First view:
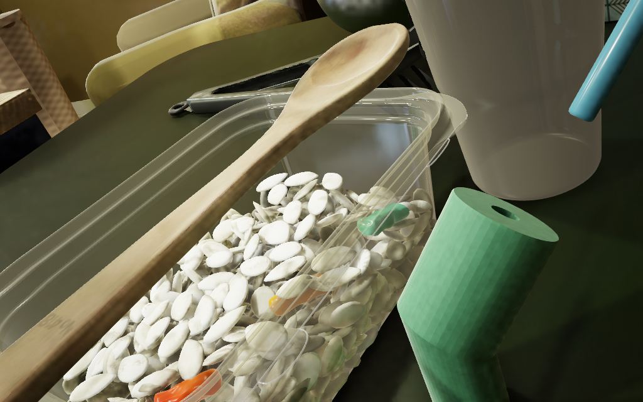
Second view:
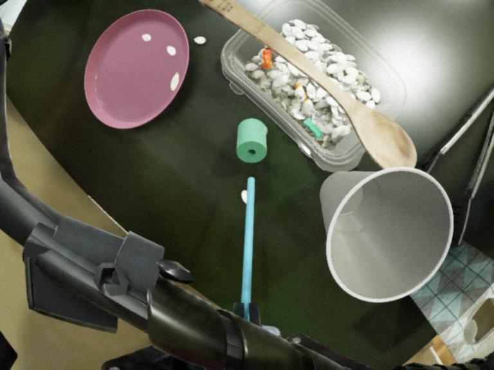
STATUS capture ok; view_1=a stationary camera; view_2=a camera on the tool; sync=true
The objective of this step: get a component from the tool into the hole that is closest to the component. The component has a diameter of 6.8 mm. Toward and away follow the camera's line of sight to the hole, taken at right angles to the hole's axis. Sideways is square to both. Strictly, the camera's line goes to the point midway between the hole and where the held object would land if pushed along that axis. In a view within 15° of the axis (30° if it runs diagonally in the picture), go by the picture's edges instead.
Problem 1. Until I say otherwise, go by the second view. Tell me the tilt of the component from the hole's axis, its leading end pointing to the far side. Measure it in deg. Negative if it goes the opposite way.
-1
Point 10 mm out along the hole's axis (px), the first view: [522, 180]
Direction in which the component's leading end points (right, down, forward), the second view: [0.04, -0.78, 0.62]
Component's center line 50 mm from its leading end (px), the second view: [249, 224]
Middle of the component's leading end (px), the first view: [579, 118]
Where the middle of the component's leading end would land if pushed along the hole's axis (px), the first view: [524, 219]
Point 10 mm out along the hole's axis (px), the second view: [251, 159]
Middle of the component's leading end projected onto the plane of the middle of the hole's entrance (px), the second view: [251, 156]
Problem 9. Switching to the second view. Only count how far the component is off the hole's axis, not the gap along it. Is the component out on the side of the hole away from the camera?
Yes
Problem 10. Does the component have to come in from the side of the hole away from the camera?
Yes
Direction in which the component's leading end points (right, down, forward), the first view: [-0.38, 0.87, 0.33]
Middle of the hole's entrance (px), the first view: [505, 212]
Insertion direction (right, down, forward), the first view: [-0.36, 0.88, 0.31]
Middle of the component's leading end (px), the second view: [251, 178]
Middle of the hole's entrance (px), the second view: [251, 152]
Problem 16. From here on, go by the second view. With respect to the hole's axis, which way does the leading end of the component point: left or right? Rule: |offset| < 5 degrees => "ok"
ok
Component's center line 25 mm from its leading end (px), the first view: [631, 25]
